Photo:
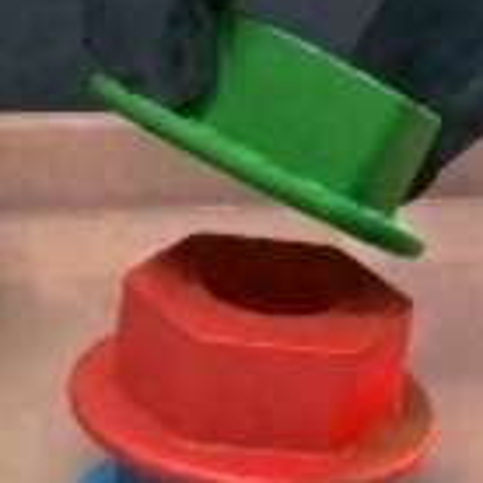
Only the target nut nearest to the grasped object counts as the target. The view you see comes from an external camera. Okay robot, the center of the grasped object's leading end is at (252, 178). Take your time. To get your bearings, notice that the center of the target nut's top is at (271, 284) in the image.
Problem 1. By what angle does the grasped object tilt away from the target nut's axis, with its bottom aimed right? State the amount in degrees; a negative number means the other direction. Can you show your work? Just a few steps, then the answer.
Bottom at (252, 178)
10 mm back along its center line: (303, 82)
If it were straight, that would be at (267, 76)
The difference has a component of 36.4 px right
At about 10.96 px/mm, that's 36.4 / 10.96 = 3.3 mm
Its back end leans asin(3.3 / 10) = 19° that way, so its bottom points left
So: -19
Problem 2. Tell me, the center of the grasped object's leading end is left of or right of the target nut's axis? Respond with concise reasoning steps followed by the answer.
Bottom at (252, 178), target nut at (271, 284)
Gap along the axis ≈ 8.4 mm
Pushed straight on, it lands at (240, 261)
Its miss has a component of 34.2 px left
Scale that way ≈ 10.84 px/mm
Offset = 34.2 / 10.84 = 3.2 mm
So: Left
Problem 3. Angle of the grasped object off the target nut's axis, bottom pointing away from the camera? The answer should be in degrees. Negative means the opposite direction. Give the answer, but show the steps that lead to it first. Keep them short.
If it were straight, the grasped object would be seen about 69° from end-on
It's seen about 87° from end-on
Its back end leans 87 - 69 = 18° away from the camera, so its bottom points towards the camera
So: -18
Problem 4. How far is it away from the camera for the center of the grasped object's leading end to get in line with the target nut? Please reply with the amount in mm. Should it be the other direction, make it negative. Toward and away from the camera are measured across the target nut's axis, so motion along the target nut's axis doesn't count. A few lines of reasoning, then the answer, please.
Bottom at (252, 178), target nut at (271, 284)
Gap along the axis ≈ 8.4 mm
Pushed straight on, it lands at (240, 261)
Its miss has a component of 18.8 px away from the camera
Scale that way ≈ 4.31 px/mm
Offset = 18.8 / 4.31 = 4.4 mm
So: -4.4
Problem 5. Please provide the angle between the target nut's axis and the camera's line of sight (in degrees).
66°
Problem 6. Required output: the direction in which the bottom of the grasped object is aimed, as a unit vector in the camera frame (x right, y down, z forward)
[-0.46, 0.88, -0.04]
